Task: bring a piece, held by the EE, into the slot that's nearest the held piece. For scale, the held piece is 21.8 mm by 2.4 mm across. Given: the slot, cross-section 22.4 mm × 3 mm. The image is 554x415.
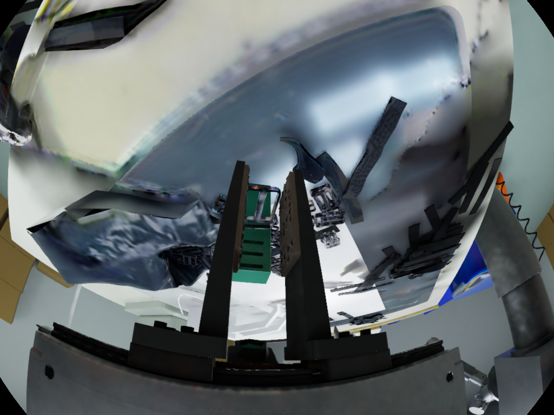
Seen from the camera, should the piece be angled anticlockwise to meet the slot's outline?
No
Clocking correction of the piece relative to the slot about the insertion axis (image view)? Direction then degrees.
CW 5 deg
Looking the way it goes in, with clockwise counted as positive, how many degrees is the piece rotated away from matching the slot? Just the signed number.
-5
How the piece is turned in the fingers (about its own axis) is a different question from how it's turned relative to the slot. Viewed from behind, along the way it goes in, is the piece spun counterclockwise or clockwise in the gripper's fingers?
counterclockwise
